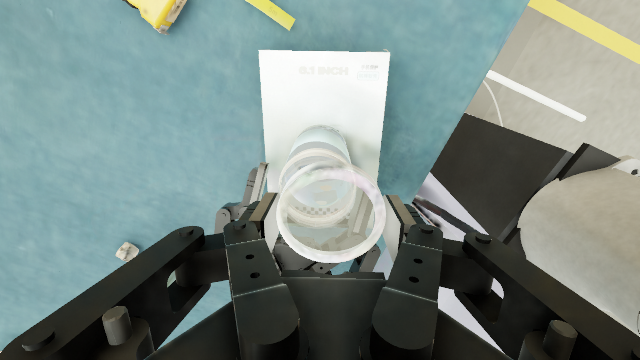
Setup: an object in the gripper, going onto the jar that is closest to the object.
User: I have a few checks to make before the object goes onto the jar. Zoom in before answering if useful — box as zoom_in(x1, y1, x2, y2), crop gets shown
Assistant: zoom_in(190, 90, 410, 310)
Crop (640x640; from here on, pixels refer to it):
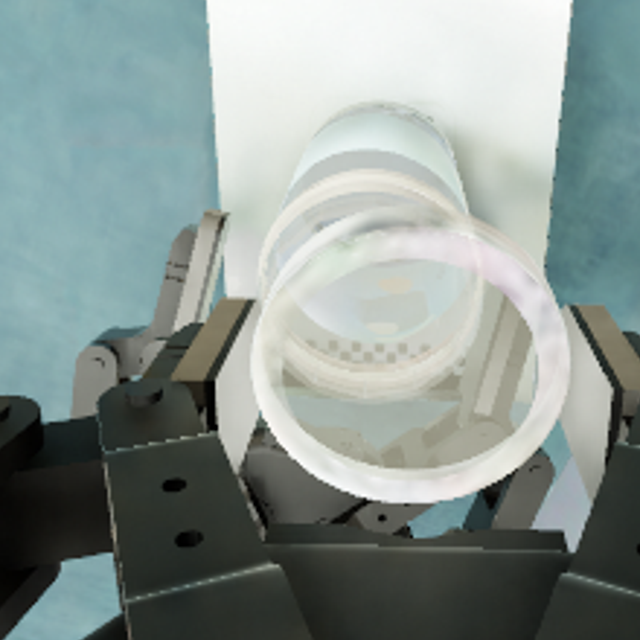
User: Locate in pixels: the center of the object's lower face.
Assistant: (409, 346)
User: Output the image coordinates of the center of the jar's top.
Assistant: (368, 304)
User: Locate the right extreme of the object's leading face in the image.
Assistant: (560, 349)
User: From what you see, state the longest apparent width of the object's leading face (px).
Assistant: 300 px
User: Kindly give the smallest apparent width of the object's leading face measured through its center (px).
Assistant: 264 px
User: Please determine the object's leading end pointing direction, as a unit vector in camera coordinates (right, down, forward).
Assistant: [0.02, -0.39, 0.92]
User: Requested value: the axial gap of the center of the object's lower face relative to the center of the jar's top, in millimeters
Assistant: 35.7 mm
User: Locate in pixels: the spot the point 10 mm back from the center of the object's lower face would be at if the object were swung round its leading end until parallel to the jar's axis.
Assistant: (411, 374)
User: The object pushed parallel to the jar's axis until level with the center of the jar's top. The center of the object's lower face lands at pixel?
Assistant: (406, 270)
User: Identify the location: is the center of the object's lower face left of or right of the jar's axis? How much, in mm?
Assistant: right, 8.5 mm
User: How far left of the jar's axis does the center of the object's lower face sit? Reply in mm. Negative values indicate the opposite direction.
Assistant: -8.5
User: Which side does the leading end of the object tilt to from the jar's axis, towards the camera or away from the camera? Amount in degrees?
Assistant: 0 degrees
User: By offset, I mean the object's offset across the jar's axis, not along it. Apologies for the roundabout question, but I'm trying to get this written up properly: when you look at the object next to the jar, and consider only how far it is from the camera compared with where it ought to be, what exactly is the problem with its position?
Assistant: It's too close to the camera
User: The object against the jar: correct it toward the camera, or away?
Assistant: away
